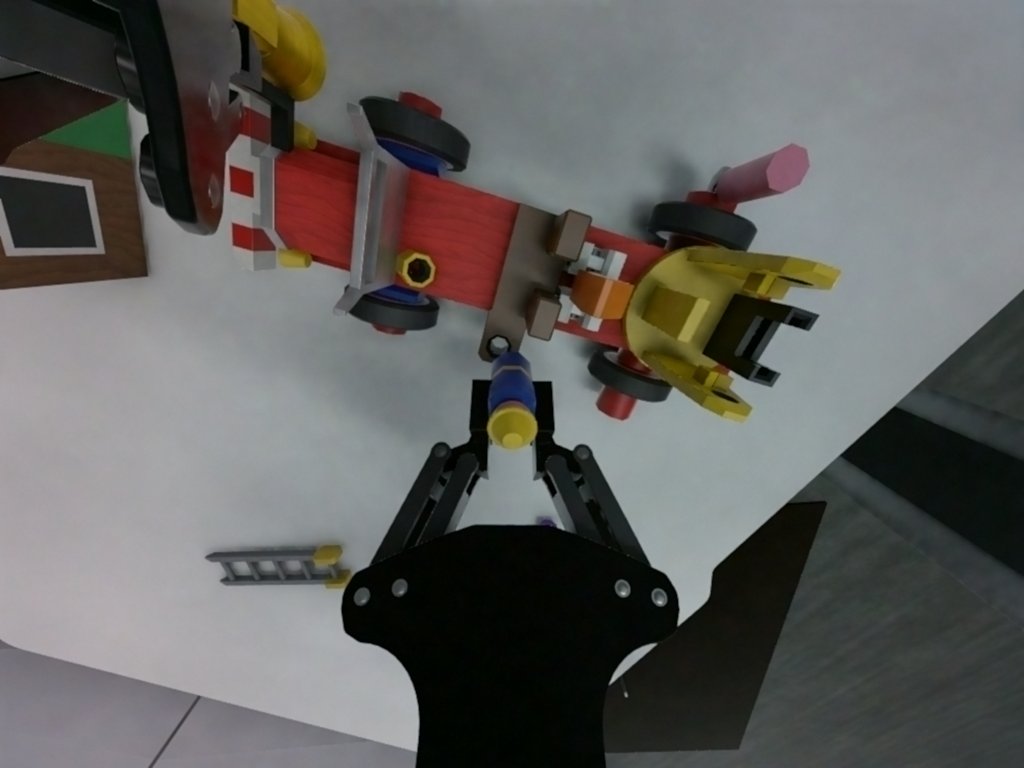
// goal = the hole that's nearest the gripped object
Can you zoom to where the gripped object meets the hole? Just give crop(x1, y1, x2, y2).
crop(470, 300, 570, 400)
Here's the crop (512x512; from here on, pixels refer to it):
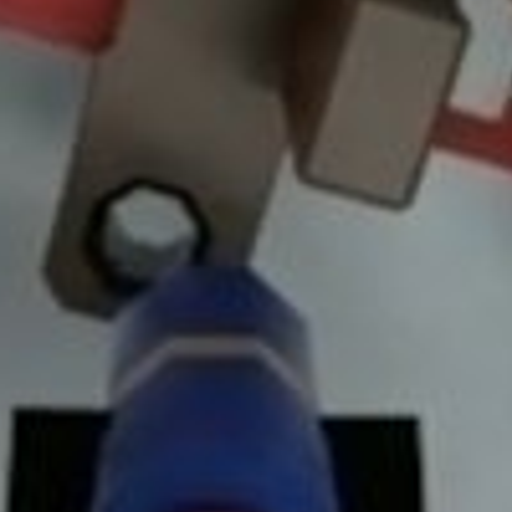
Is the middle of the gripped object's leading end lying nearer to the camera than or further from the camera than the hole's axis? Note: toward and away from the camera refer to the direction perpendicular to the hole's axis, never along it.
further
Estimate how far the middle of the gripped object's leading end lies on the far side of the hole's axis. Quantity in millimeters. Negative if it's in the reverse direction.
+2.1
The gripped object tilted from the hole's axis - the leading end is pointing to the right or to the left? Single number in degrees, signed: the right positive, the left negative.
-1.5
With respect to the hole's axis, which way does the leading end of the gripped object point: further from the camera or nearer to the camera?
nearer
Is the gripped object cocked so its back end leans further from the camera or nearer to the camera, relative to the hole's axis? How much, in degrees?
further, 3.3°
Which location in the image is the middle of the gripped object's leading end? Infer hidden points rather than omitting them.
(210, 285)
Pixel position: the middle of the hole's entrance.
(146, 242)
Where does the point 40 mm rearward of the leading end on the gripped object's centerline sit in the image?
(213, 491)
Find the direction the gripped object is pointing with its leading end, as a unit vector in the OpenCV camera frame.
[-0.01, -0.44, 0.90]
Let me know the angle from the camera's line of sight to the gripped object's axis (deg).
21.5°
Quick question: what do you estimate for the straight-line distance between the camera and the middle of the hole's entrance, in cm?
16.1 cm
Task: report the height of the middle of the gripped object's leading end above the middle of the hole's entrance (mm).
4.4 mm
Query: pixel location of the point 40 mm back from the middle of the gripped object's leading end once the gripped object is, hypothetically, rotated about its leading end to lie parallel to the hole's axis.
(202, 461)
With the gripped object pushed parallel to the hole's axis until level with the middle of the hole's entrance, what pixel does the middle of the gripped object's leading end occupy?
(210, 270)
